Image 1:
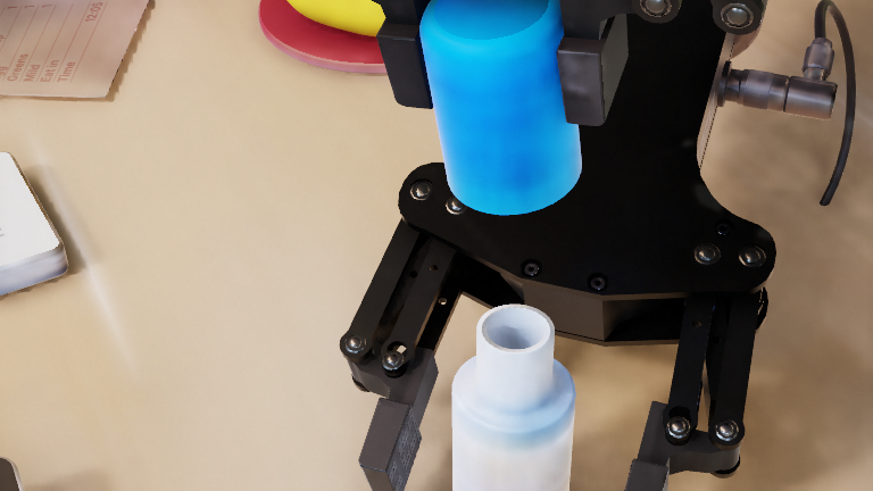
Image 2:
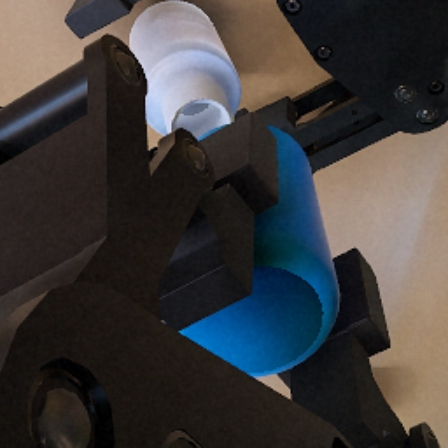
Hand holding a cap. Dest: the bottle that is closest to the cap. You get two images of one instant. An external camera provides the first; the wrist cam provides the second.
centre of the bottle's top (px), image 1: [515, 329]
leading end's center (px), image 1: [514, 168]
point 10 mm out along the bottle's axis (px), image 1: [516, 292]
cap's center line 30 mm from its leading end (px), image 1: [496, 40]
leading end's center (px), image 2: [244, 182]
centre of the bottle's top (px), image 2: [201, 125]
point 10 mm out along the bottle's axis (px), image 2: [207, 145]
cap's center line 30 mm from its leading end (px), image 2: [251, 286]
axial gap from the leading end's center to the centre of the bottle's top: 35.7 mm
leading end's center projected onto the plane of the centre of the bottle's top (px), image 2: [213, 103]
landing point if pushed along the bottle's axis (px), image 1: [510, 309]

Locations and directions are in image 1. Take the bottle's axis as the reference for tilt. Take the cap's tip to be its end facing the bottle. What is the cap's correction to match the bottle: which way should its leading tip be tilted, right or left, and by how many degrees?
Left, 7 degrees

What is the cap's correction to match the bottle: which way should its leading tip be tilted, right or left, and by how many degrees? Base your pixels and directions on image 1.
Left, 7 degrees

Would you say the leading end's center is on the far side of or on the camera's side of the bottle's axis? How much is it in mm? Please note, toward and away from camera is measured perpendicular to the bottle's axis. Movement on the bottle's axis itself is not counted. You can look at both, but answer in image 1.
far side, 6.2 mm

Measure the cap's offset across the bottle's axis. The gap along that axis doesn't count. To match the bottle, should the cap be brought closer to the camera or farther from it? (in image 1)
Closer

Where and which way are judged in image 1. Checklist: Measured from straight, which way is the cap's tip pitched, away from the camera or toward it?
The tip is pitched 6° away from the camera.
